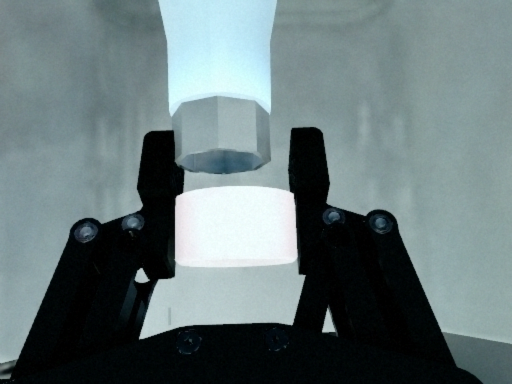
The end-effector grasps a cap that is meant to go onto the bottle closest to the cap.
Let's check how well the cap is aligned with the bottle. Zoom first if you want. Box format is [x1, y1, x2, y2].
[140, 100, 370, 330]
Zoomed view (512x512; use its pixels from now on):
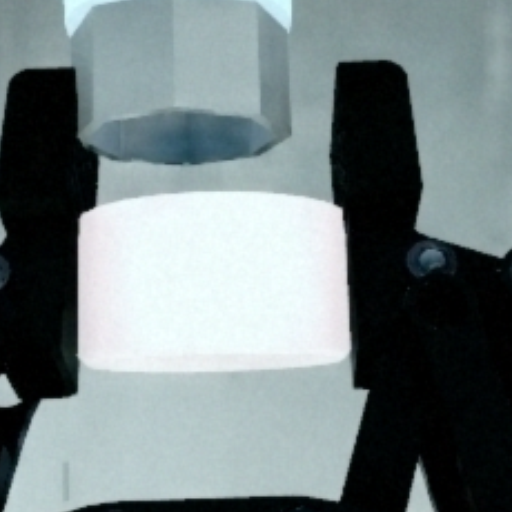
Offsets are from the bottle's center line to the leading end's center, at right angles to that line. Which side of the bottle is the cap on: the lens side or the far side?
the far side
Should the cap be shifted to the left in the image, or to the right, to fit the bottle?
It should be shifted to the left.
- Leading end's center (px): (212, 220)
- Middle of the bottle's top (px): (182, 139)
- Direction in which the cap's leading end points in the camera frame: [-0.03, -0.98, 0.21]
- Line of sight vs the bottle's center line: 74°
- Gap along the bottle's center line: 9.1 mm
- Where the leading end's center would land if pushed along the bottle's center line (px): (210, 143)
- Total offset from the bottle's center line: 3.8 mm
